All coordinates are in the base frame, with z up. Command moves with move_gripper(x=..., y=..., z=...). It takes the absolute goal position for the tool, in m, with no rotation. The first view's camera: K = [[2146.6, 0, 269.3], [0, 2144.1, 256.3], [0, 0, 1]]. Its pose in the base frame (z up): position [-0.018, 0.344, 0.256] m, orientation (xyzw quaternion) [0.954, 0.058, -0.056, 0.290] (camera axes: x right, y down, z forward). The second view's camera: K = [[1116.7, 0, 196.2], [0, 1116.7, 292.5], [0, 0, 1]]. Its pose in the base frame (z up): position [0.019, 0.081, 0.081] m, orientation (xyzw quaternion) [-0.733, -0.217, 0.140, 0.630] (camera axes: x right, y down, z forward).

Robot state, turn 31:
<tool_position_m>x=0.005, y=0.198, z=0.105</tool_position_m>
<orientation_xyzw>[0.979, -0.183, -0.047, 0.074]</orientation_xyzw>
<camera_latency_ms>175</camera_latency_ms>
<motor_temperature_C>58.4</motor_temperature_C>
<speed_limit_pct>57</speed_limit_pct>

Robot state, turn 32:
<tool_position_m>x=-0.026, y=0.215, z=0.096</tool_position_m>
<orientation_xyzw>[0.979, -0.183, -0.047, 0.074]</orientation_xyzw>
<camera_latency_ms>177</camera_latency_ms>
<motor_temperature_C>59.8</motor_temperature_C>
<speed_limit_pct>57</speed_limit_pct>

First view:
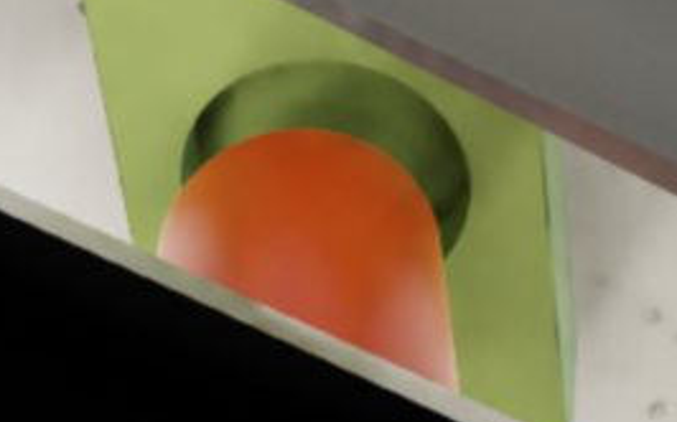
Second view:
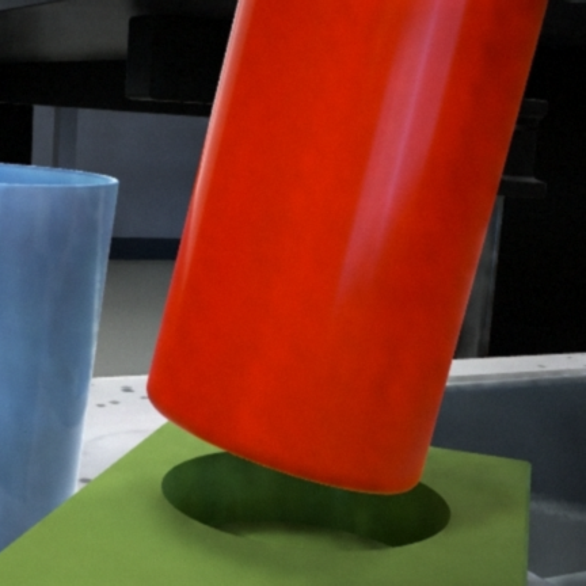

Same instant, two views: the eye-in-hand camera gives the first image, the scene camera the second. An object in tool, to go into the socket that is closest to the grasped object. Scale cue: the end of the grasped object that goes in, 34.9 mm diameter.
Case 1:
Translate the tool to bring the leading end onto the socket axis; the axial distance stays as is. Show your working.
Now at x=-0.026, y=0.215, z=0.096
Move by x=0.002, y=0.006, z=0.000
x: -0.026 + 0.002 = -0.024
y: 0.215 + 0.006 = 0.221
z: 0.096 + 0.000 = 0.096
Answer: move_gripper(x=-0.024, y=0.221, z=0.096)

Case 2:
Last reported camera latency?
177 ms
